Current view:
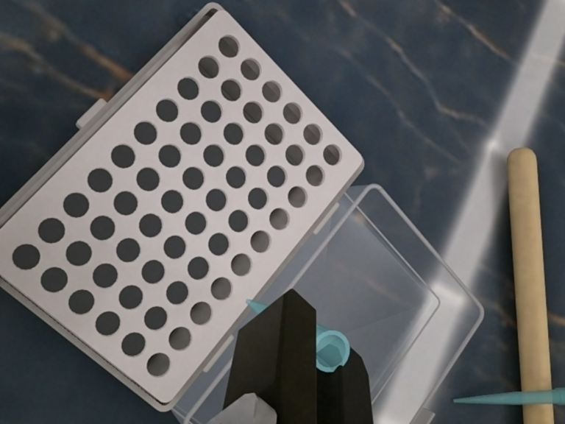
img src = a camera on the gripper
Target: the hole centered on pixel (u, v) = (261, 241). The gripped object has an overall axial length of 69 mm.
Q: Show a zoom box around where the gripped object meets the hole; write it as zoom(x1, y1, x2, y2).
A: zoom(110, 190, 330, 410)
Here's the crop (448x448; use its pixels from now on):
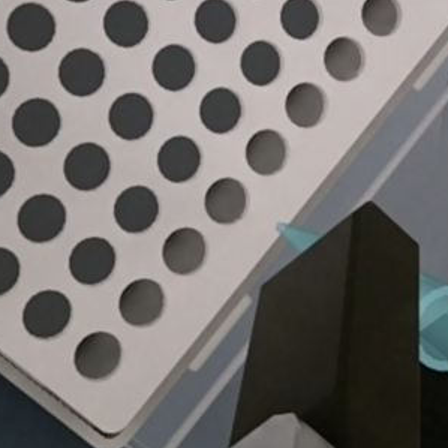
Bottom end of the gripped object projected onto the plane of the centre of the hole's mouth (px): (270, 223)

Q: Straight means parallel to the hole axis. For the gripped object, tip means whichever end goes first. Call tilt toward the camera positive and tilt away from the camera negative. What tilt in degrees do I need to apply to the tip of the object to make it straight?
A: +3°
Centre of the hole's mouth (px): (307, 105)
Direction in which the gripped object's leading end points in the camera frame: [-0.32, -0.02, 0.95]

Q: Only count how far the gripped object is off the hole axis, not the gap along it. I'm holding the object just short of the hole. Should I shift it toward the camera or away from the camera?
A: I should shift it away from the camera.

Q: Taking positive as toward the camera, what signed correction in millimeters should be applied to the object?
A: -2.8 mm
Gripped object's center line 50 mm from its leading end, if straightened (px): (413, 269)
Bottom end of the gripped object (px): (280, 227)

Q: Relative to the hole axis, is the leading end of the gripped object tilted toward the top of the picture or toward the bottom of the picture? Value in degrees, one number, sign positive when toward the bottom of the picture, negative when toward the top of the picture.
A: -3

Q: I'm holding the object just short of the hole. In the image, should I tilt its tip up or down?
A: Down
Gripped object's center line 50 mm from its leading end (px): (388, 290)
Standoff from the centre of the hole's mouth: 4.8 mm
